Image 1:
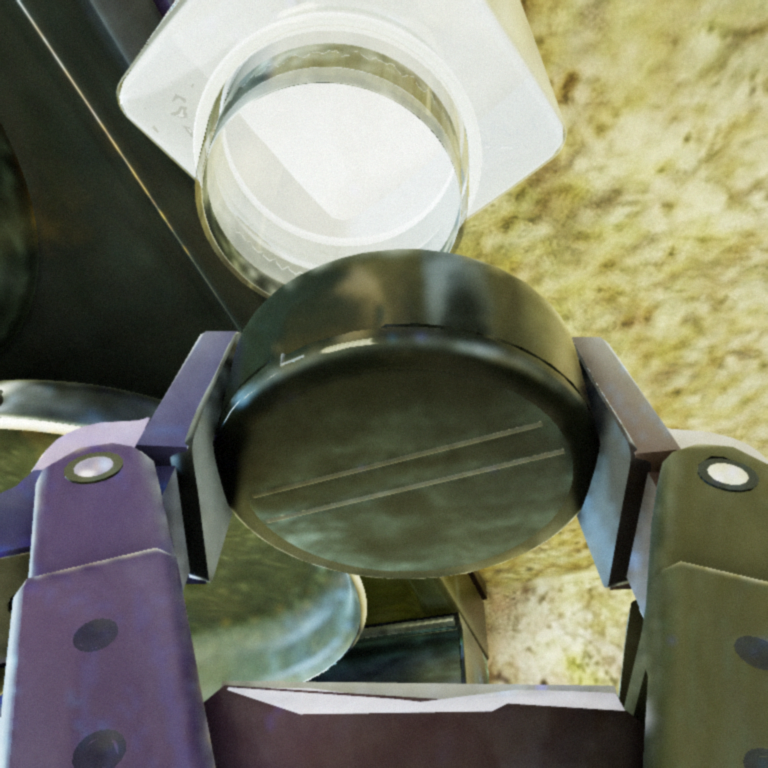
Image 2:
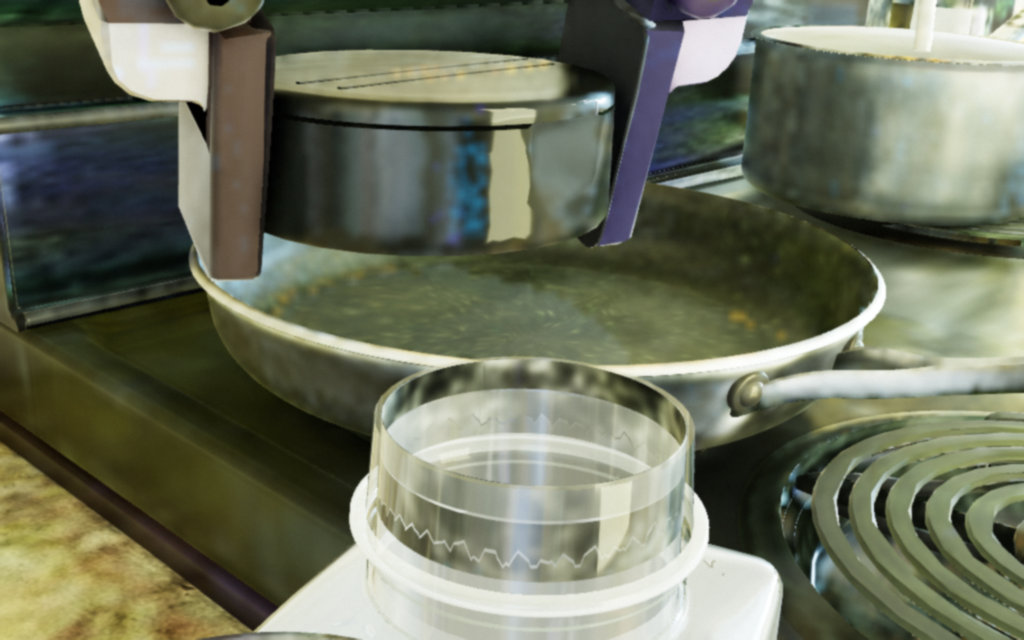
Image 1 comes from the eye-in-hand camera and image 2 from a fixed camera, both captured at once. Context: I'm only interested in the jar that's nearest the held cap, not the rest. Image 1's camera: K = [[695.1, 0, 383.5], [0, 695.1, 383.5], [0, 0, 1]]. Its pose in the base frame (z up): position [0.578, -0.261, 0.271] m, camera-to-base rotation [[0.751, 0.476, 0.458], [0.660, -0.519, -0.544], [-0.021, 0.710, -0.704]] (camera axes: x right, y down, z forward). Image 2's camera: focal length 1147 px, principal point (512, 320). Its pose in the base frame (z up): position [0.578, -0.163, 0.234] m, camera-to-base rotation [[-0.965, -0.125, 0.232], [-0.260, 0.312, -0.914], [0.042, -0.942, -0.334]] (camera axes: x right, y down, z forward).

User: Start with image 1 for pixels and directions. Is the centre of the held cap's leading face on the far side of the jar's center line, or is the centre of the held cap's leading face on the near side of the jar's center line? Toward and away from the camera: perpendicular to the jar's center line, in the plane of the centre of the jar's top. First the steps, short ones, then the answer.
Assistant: Image 1: leading end at (404, 388), jar at (332, 212)
Image 2: leading end at (422, 204), jar at (534, 414)
Let g be the gap along the axis, d the offset away from image 1's camera, and s the offset to the right in image 1
s ≈ 14.1 mm
In image 1 it looks 25.6 mm out along the axis: 0.53 g + 0.85 d - 0.09 s = 25.6
In image 2 it looks 30.1 mm out along the axis: 0.91 g + 0.37 d - 0.17 s = 30.1
Solving: g = 30.6 mm, d = 12.5 mm
Answer: Far side
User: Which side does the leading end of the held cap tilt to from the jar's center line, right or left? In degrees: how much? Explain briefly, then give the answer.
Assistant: Leading end at (404, 388)
10 mm back along its center line: (404, 435)
If it were straight, that would be at (404, 435)
The difference has a component of 0.5 px right
At about 6.59 px/mm, that's 0.5 / 6.59 = 0.1 mm
Its back end leans asin(0.1 / 10) = 1° that way, so its leading end points left
Answer: Left, 1°
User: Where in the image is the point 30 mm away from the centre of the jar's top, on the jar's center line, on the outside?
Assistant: (317, 320)
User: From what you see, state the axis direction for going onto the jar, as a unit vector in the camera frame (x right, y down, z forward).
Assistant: [0.02, -0.71, 0.70]
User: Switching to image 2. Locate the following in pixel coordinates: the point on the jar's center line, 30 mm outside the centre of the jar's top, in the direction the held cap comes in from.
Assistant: (544, 223)
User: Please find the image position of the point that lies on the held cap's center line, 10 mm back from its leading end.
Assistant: (423, 137)
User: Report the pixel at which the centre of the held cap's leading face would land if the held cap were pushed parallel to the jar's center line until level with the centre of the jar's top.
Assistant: (419, 393)
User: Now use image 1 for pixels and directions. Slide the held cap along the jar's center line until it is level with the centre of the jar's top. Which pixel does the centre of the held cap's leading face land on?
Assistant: (404, 275)
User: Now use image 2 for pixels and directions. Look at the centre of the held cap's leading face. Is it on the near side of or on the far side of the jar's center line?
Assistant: Far side
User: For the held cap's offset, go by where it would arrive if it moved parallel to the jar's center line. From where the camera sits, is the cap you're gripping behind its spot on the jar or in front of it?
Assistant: Behind
